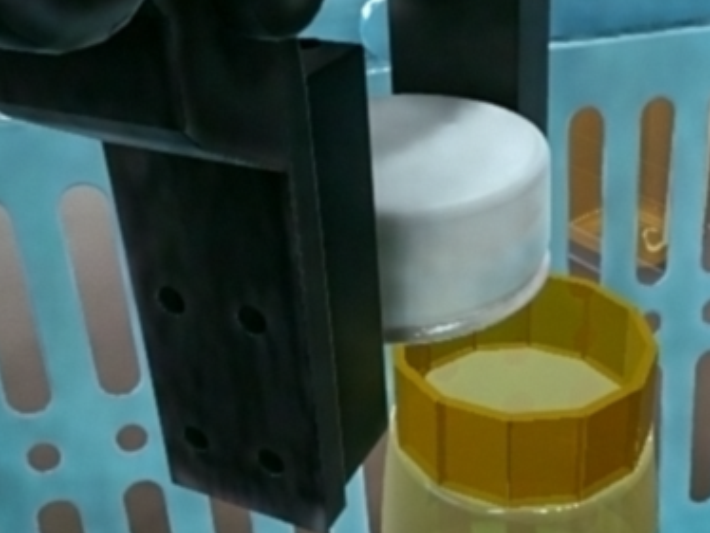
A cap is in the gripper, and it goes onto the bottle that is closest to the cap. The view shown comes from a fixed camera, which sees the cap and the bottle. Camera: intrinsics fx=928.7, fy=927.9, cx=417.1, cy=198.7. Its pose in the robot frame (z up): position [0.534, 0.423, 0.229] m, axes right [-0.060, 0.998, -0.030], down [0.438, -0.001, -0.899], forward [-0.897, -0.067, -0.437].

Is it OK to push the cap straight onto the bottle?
Not yet. Move the cap 15.4 mm right and 10.0 mm closer to the camera. Then push it straight on.

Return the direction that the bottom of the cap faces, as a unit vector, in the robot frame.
[0.00, 0.01, -1.00]

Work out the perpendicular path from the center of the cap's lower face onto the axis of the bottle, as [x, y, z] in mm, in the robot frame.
[9.6, 15.6, 0.0]

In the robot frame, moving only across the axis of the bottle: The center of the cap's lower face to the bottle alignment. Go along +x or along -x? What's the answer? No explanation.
+x

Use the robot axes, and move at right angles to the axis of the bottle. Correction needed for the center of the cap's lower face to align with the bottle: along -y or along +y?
+y
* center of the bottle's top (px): (522, 335)
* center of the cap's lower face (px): (401, 261)
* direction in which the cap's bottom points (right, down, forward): [0.04, 0.90, 0.44]
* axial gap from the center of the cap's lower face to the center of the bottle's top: 5.0 mm
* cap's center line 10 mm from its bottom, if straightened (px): (398, 193)
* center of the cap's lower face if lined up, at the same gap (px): (522, 301)
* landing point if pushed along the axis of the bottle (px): (402, 293)
